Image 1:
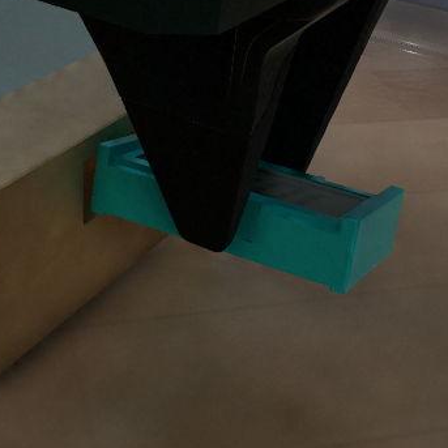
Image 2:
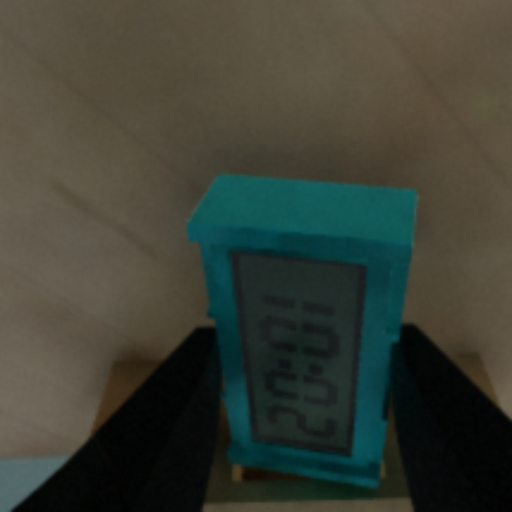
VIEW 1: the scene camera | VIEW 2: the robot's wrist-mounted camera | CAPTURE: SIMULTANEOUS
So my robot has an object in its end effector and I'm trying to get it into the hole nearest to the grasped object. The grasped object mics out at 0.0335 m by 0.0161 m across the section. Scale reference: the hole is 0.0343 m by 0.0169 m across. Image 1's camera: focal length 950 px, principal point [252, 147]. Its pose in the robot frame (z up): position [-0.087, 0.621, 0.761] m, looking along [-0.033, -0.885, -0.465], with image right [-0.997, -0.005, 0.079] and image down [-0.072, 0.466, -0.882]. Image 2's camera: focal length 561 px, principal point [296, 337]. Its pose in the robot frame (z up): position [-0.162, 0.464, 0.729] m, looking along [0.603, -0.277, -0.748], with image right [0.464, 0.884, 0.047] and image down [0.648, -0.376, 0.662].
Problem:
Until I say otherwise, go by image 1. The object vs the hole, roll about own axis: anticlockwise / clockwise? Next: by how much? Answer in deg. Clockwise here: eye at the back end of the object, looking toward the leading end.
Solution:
Clockwise, 13°
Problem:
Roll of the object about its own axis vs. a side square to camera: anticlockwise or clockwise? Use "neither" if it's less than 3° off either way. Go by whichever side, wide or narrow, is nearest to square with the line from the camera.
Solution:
Anticlockwise
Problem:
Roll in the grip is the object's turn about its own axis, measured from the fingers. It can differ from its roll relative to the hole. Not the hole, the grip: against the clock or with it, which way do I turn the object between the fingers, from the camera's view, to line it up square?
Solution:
against
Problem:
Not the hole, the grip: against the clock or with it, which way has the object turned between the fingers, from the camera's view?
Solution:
with
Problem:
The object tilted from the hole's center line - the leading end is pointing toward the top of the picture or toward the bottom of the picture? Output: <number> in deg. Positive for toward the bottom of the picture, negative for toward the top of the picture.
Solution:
2
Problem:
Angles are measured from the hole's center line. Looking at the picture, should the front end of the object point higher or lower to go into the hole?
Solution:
higher
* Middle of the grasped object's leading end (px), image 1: [132, 165]
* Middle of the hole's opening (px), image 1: [126, 165]
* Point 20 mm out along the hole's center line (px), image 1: [197, 190]
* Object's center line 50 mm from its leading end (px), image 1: [324, 223]
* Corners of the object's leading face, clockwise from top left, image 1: [97, 143], [172, 123], [162, 183], [88, 211]
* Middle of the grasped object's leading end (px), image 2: [308, 446]
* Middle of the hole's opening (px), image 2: [307, 448]
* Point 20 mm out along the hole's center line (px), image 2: [308, 389]
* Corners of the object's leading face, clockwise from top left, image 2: [246, 409], [384, 429], [377, 489], [227, 464]
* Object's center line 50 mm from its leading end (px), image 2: [306, 269]
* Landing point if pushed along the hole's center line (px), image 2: [308, 451]
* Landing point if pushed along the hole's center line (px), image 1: [126, 162]
